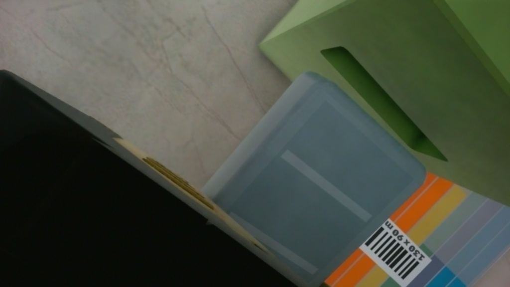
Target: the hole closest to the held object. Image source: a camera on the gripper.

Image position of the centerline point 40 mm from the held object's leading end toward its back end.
[261, 235]

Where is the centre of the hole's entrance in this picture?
[382, 105]

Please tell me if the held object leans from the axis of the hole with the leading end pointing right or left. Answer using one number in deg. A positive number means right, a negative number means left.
0

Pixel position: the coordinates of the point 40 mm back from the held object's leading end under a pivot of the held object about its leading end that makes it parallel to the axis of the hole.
[256, 241]

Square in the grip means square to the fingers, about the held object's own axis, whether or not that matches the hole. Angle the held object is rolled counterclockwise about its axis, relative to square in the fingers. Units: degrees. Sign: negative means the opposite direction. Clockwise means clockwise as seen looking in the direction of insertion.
-5

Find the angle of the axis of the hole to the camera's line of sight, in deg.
74°

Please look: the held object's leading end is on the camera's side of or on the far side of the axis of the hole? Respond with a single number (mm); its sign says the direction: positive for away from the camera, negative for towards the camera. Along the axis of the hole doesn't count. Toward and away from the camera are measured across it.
-7.4

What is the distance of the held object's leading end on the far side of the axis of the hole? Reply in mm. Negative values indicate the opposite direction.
-7.4

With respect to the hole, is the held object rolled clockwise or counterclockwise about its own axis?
clockwise

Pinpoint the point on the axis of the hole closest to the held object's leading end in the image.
[365, 123]

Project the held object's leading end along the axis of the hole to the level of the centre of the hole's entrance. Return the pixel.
[389, 99]

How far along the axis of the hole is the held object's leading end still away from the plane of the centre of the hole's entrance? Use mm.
6.3 mm

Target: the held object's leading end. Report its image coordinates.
[371, 119]

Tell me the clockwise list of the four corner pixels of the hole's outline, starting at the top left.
[318, 50], [343, 45], [451, 163], [411, 149]

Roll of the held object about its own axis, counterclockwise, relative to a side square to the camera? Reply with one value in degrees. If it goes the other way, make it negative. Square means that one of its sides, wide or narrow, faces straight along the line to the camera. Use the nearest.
-30

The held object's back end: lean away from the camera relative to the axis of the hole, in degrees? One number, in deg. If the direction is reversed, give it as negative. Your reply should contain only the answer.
9
